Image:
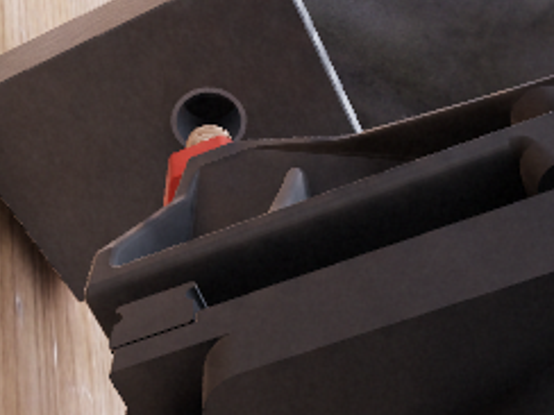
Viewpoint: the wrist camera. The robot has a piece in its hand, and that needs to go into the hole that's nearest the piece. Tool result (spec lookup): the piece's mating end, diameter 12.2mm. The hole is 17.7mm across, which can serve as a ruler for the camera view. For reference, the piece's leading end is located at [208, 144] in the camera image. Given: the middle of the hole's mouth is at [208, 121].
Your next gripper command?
Tilt the piece's rear end 4° left and 3° farther from the camera, pivoting on its leading end. Move the piece 3.2 mm closer to the camera. Then push it straight in.
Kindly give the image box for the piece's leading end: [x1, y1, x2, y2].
[186, 123, 231, 164]
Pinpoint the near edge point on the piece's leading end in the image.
[209, 123]
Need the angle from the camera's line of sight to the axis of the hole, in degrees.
27
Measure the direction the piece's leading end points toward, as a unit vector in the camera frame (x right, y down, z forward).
[-0.08, -0.40, 0.91]
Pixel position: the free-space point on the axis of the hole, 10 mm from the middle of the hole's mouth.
[208, 139]
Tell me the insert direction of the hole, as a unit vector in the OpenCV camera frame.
[0.00, -0.45, 0.89]
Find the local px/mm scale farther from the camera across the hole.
3.3
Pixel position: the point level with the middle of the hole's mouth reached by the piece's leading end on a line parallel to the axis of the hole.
[209, 132]
